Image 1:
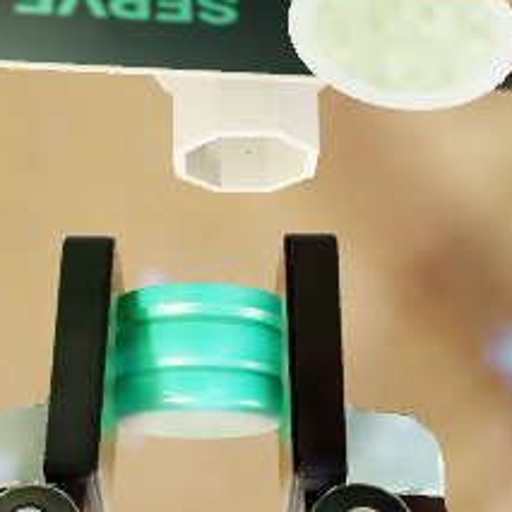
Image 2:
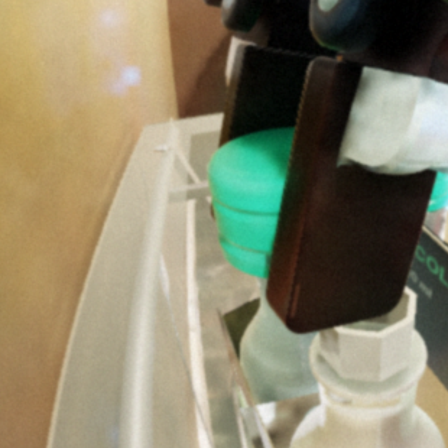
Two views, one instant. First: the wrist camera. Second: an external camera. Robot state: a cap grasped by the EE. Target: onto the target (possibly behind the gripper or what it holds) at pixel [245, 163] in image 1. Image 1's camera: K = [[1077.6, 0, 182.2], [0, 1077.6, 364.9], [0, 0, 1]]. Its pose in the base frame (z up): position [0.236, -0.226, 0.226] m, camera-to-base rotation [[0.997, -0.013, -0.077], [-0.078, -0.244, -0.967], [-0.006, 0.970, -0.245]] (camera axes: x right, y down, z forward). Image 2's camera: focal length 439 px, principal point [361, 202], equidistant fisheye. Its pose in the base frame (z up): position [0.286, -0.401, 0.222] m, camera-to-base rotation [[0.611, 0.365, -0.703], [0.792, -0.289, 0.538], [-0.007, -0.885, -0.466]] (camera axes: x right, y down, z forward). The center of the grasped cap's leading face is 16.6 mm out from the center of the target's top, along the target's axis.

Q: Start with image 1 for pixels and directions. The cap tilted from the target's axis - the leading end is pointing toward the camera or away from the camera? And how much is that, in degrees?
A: 0.5 degrees toward
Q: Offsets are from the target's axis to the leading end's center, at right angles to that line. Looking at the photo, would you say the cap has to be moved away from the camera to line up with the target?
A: No
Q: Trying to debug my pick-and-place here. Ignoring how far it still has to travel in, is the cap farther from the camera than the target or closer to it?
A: Farther
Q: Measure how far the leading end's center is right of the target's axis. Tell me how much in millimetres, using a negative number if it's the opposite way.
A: -6.5
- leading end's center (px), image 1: [198, 308]
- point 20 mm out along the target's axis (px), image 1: [246, 305]
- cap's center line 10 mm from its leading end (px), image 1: [198, 377]
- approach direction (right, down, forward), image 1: [0.01, -0.97, 0.24]
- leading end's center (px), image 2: [291, 236]
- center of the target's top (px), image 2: [368, 302]
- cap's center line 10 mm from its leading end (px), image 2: [286, 186]
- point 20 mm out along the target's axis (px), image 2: [368, 215]
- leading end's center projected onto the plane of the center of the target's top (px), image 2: [299, 307]
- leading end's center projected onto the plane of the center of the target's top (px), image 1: [198, 199]
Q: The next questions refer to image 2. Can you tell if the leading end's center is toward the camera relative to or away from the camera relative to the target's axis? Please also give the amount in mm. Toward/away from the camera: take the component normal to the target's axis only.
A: 0.5 mm toward
